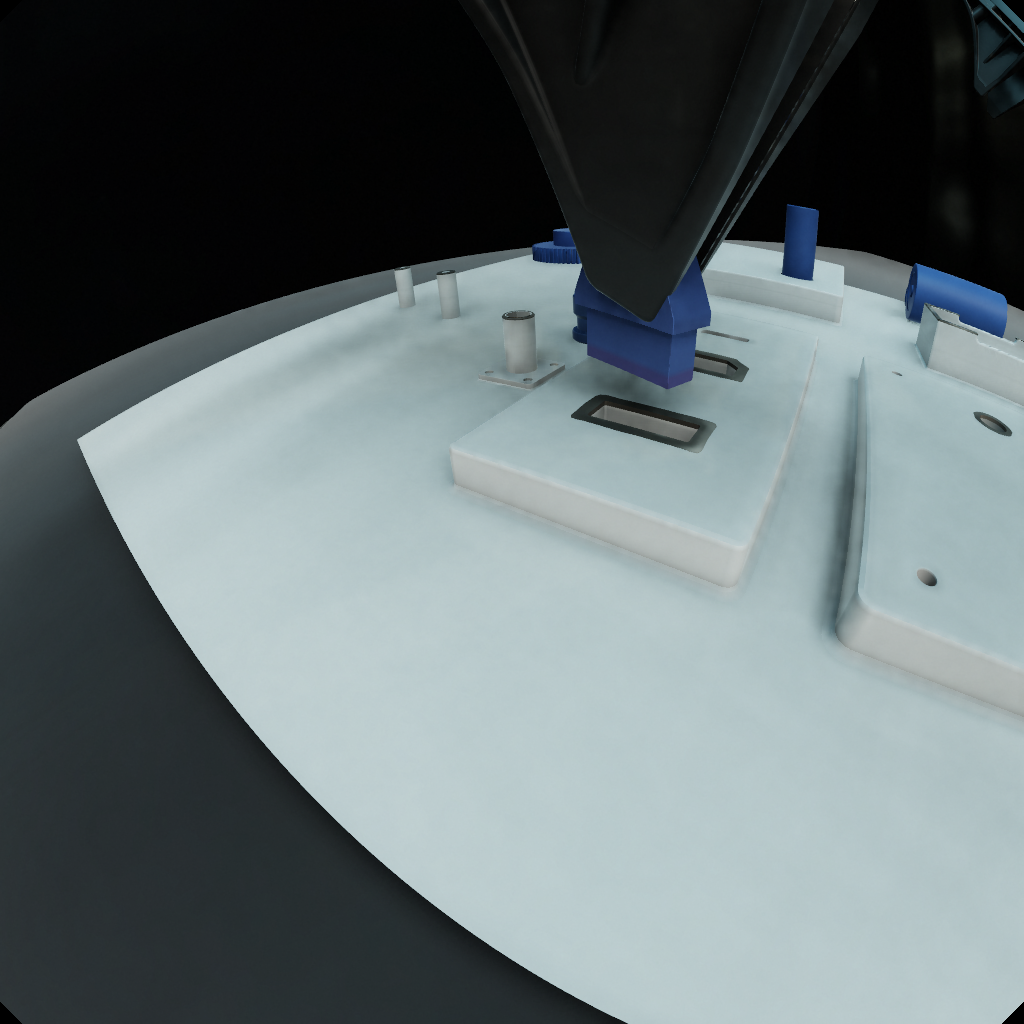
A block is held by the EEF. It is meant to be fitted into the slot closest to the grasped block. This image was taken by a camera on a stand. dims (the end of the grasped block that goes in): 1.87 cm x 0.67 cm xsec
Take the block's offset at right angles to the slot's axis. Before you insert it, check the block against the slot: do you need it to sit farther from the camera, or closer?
Closer
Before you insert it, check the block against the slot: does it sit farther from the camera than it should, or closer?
Farther
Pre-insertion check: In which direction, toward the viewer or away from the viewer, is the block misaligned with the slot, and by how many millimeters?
Away from the viewer, 1.1 mm
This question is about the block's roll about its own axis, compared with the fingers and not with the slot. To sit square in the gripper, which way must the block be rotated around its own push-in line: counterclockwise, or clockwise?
It must be rotated counterclockwise, by 19 degrees.
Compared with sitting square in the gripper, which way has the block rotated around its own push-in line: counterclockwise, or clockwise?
It has rotated clockwise, by 19 degrees.
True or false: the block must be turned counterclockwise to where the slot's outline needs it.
True
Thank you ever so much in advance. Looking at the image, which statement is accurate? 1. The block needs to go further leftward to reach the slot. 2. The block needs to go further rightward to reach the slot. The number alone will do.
2
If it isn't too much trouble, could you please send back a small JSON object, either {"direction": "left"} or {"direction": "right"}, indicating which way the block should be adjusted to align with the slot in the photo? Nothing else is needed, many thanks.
{"direction": "right"}
